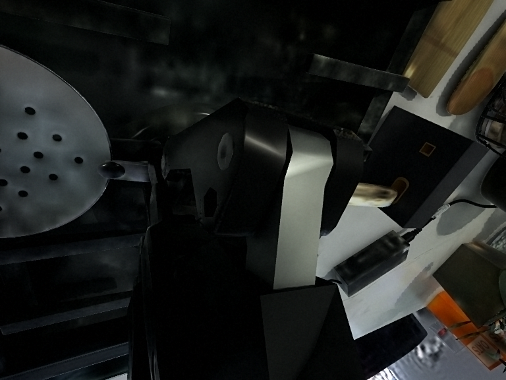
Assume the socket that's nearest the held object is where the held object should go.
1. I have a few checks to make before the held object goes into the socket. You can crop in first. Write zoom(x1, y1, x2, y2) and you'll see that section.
zoom(330, 150, 430, 250)
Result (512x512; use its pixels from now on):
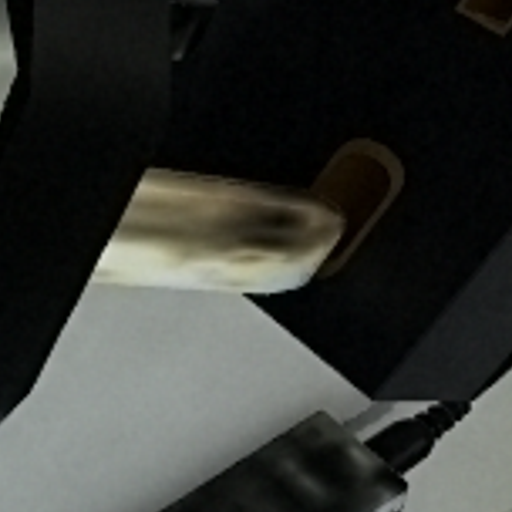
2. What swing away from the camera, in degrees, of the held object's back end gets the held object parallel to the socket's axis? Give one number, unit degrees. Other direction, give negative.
-4
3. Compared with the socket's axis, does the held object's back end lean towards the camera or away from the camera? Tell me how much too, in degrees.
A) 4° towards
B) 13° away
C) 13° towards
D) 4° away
D
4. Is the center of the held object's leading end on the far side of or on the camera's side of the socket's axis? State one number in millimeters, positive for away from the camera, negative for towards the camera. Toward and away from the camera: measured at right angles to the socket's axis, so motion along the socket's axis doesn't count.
2.5
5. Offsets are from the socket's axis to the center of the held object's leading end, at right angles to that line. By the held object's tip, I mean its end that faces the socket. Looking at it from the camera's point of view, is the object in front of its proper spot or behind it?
behind
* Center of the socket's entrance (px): (338, 209)
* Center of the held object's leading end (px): (315, 245)
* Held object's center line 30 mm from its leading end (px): (204, 232)
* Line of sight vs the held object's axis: 32°
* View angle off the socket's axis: 28°
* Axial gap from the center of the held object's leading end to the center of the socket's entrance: 1.0 mm
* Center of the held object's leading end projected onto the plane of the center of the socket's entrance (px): (318, 245)
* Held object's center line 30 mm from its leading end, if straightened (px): (216, 232)
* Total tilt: 4°
